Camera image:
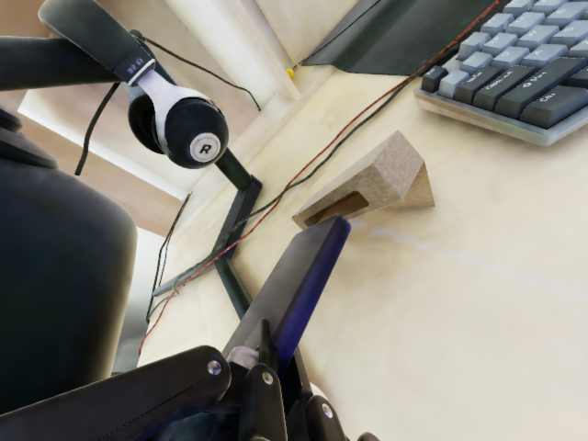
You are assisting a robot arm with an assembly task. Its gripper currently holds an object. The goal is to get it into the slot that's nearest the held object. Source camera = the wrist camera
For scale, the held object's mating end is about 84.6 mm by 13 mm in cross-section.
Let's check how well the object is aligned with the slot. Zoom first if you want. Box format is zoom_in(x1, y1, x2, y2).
zoom_in(220, 150, 440, 370)
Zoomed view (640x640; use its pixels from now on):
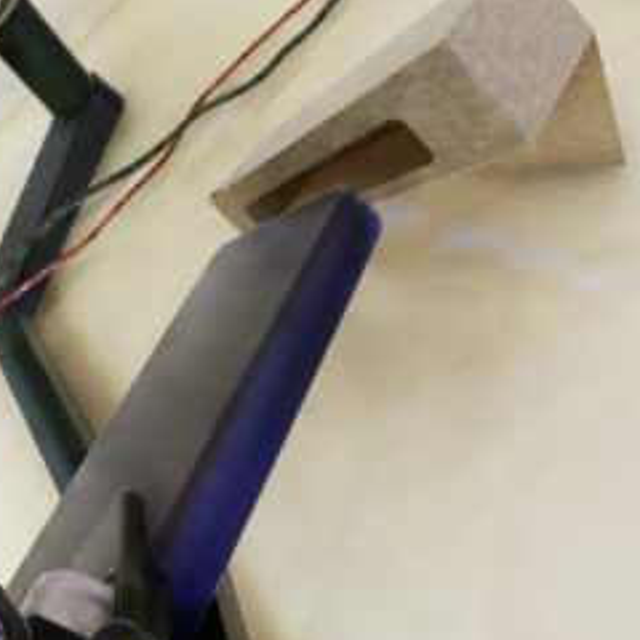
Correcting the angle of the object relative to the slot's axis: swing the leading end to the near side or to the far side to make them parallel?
far side
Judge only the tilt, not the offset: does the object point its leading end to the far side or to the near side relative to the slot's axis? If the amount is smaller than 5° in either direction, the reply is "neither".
neither
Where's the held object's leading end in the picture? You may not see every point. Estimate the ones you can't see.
(286, 228)
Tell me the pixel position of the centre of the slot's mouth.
(315, 188)
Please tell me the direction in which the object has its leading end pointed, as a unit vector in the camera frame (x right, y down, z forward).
[0.50, -0.77, 0.40]
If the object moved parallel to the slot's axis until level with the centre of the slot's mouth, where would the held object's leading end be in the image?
(315, 191)
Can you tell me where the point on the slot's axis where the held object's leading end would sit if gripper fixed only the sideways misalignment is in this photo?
(286, 224)
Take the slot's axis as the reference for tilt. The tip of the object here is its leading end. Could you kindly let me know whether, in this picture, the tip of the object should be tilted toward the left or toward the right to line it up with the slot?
The tip should be tilted toward the right.
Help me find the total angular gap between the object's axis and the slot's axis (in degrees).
9
